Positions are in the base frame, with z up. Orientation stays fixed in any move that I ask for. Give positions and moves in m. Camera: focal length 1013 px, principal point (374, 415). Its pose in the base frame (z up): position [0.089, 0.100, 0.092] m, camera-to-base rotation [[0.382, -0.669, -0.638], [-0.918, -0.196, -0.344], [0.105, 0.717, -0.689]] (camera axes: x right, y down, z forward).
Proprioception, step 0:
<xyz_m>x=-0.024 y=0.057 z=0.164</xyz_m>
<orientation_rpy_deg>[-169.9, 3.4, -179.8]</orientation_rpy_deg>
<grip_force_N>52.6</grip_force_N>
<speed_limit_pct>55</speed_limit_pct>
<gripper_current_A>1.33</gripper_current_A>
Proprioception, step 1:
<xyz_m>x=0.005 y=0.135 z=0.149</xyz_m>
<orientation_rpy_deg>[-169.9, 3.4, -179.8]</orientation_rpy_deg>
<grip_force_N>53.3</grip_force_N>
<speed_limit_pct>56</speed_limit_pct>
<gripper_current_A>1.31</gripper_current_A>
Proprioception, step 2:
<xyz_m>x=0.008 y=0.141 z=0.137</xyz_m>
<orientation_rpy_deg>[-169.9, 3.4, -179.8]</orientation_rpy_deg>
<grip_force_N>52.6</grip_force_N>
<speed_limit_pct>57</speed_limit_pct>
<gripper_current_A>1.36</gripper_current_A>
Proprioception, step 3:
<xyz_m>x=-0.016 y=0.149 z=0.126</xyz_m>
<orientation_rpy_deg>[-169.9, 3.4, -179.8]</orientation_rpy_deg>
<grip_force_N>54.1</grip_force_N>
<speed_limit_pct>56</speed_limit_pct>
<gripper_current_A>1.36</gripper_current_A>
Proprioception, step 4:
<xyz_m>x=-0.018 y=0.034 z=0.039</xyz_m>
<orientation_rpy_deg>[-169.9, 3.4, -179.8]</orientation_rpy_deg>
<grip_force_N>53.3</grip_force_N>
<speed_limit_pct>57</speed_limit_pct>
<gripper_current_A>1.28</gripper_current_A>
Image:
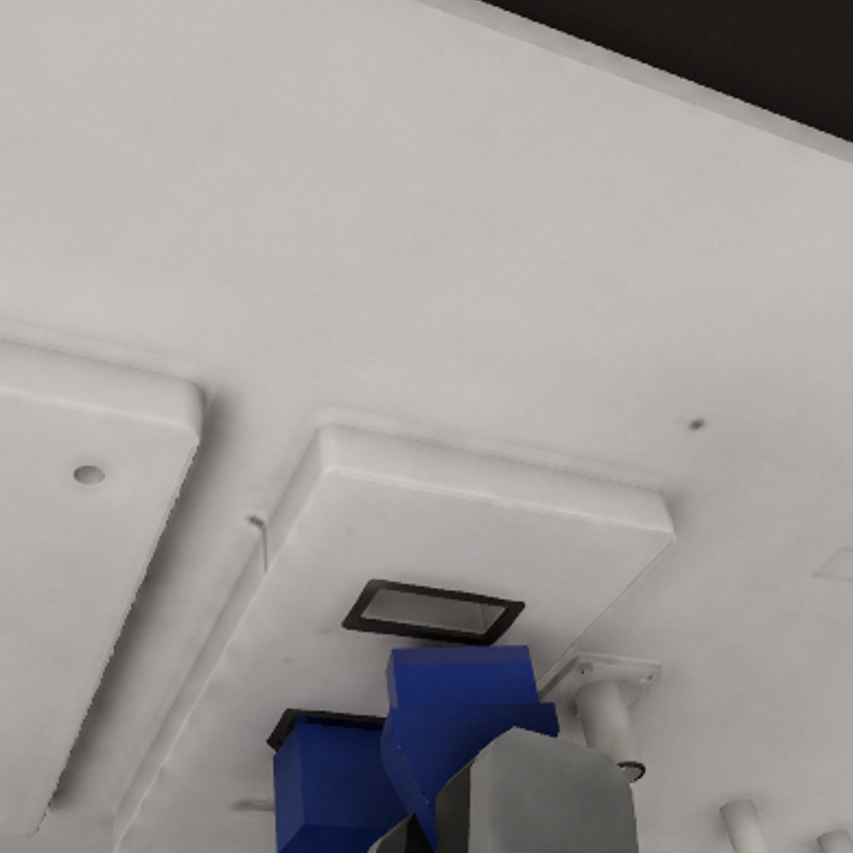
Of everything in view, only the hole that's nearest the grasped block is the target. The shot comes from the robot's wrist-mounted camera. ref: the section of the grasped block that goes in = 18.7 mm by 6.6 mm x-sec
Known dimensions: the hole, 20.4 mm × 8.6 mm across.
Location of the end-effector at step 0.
x=-0.024 y=0.057 z=0.164

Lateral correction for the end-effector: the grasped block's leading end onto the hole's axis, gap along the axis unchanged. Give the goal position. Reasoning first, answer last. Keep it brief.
Now at x=-0.018 y=0.034 z=0.039
Move by x=0.000 y=0.002 z=0.000
x: -0.018 + 0.000 = -0.018
y: 0.034 + 0.002 = 0.036
z: 0.039 + 0.000 = 0.039
=> x=-0.018 y=0.036 z=0.039
